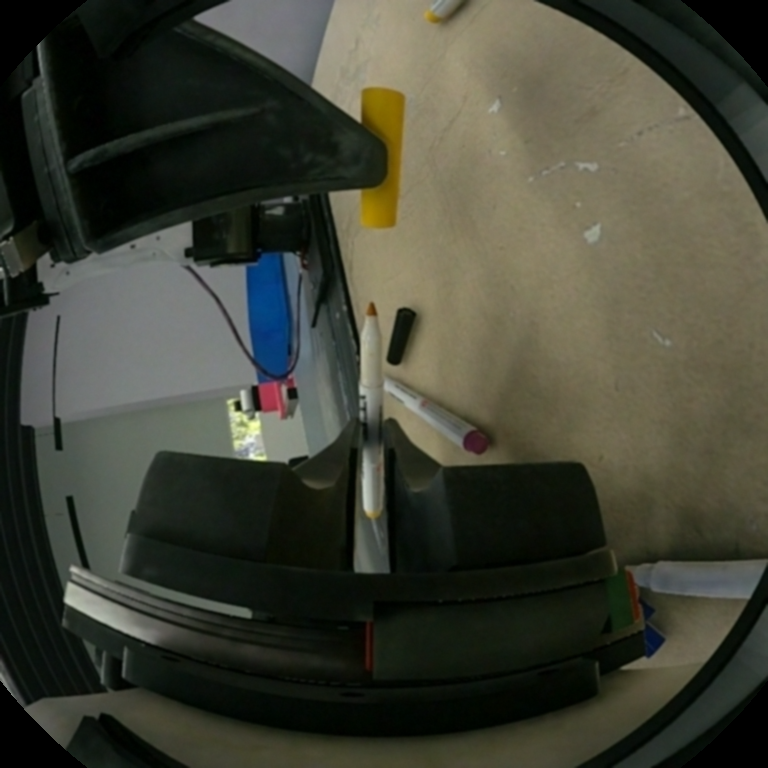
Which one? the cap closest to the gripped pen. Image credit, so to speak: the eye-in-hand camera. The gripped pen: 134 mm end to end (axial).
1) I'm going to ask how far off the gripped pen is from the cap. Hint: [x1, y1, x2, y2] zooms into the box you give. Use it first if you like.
[270, 140, 510, 380]
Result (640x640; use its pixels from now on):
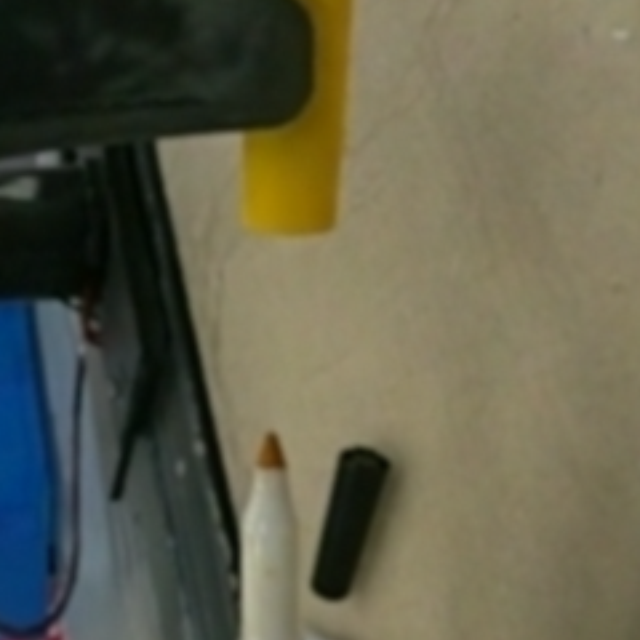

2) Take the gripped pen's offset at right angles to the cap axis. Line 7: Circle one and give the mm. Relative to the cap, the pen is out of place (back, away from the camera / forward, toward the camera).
Forward, toward the camera, 2.1 mm

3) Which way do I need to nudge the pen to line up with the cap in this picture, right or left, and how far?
Right, 1.7 mm

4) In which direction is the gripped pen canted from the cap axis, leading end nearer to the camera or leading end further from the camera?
Further

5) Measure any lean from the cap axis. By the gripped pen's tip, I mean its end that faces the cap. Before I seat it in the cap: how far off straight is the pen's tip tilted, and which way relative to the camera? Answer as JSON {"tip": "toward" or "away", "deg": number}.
{"tip": "away", "deg": 6.2}

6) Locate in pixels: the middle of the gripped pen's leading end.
(271, 431)

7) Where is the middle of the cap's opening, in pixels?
(290, 223)

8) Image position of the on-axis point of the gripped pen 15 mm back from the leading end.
(271, 532)

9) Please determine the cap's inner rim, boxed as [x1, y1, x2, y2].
[249, 212, 331, 234]

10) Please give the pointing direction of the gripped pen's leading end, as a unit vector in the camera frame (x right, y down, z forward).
[0.02, -0.79, -0.61]

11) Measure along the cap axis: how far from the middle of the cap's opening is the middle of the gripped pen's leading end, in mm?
27.1 mm

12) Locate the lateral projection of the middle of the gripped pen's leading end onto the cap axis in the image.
(285, 424)

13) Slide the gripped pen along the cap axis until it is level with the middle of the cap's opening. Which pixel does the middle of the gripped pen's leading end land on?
(274, 227)
